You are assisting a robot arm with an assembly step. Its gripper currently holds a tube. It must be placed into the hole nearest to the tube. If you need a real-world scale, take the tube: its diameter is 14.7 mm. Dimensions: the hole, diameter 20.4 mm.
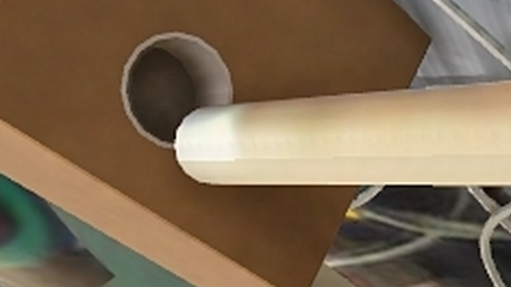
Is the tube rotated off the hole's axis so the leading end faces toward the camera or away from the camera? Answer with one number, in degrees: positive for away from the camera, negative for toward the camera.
-1
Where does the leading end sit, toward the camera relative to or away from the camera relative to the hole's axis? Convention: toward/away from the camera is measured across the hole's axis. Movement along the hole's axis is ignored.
Away
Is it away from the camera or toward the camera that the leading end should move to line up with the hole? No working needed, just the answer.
Toward
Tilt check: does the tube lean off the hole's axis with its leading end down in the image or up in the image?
Up
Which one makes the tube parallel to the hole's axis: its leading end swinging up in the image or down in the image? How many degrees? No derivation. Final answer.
2° down
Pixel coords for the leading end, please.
[209, 144]
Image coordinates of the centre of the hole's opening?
[179, 90]
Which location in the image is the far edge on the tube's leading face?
[244, 139]
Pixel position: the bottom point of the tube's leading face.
[214, 183]
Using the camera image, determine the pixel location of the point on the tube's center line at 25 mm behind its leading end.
[281, 142]
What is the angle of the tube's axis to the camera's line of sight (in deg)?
29
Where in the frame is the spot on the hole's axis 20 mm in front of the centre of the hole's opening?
[232, 81]
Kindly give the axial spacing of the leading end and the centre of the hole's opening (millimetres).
2.2
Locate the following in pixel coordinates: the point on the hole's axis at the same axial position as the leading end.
[184, 89]
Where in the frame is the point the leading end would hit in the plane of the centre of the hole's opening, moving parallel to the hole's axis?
[203, 145]
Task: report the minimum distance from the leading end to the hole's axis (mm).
11.6
